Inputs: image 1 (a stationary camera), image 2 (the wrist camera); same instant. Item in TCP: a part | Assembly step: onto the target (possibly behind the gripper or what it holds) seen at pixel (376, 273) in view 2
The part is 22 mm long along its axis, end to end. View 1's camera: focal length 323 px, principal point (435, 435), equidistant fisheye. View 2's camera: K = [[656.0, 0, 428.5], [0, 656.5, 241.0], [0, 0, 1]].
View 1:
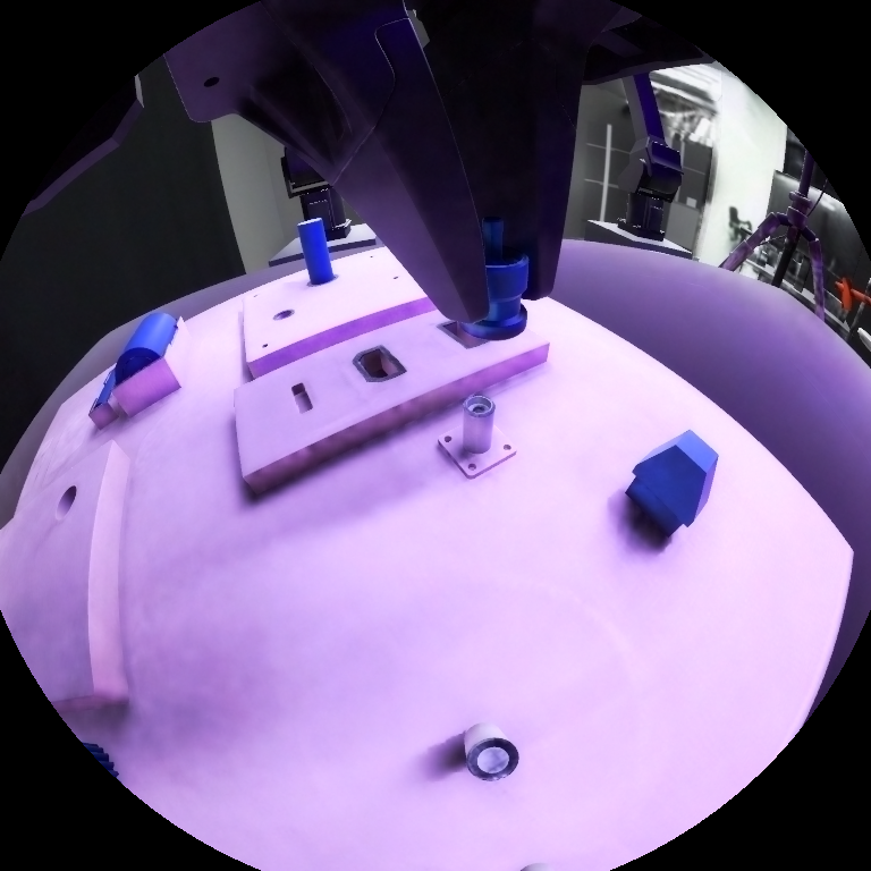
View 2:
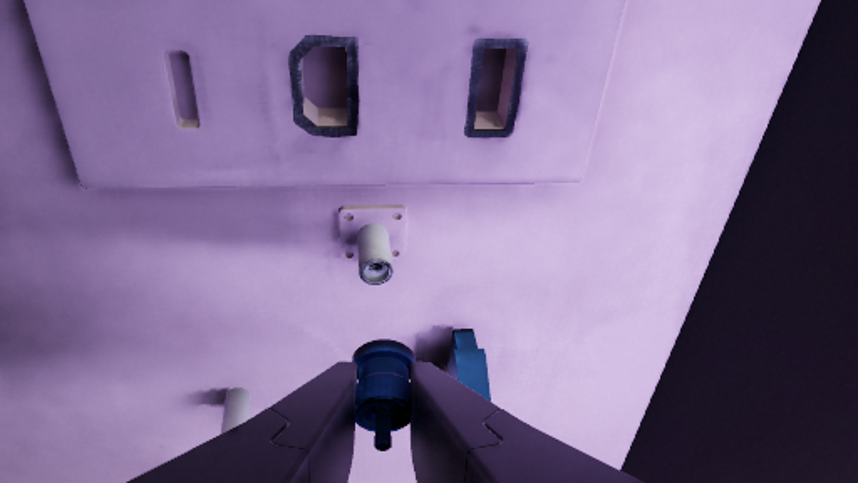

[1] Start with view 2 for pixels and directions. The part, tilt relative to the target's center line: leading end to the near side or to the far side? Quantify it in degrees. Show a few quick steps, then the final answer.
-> Leading end at (383, 358)
20 mm back along its center line: (383, 438)
If it were straight, that would be at (390, 435)
The difference has a component of 3.0 px to the far side
At about 3.06 px/mm, that's 3.0 / 3.06 = 1.0 mm
Its rear end leans asin(1.0 / 20) = 3° that way, so its leading end points to the near side
=> near side, 3°
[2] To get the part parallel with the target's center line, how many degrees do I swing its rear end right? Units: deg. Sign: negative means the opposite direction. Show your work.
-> Leading end at (383, 358)
20 mm back along its center line: (383, 438)
If it were straight, that would be at (390, 435)
The difference has a component of 8.1 px left
At about 5.11 px/mm, that's 8.1 / 5.11 = 1.6 mm
Its rear end leans asin(1.6 / 20) = 5° that way, so its leading end points right
=> 5
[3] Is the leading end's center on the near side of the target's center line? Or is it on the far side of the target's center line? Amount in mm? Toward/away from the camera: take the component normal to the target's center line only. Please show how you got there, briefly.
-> View 2: leading end at (383, 358), target at (376, 273)
View 1: leading end at (492, 322), target at (479, 404)
Let g be the gap along the axis, d the offset away from view 2's camera, and s the offset to the right in view 2
s ≈ 0.0 mm
In view 2 it looks 18.7 mm out along the axis: 0.66 g + 0.76 d = 18.7
In view 1 it looks 16.9 mm out along the axis: 0.74 g - 0.49 d + 0.46 s = 16.9
Solving: g = 24.8 mm, d = 3.0 mm
=> far side, 3.0 mm
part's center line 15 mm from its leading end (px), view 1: (493, 254)
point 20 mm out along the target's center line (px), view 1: (481, 336)
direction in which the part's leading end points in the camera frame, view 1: [0.10, 0.61, 0.79]
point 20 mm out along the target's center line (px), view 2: (381, 332)
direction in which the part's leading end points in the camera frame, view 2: [-0.04, -0.66, 0.75]
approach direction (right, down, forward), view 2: [-0.12, -0.62, 0.78]
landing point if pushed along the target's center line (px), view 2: (376, 283)
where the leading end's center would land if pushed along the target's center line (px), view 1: (487, 411)
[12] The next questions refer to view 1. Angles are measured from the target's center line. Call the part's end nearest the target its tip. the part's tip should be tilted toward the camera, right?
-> yes
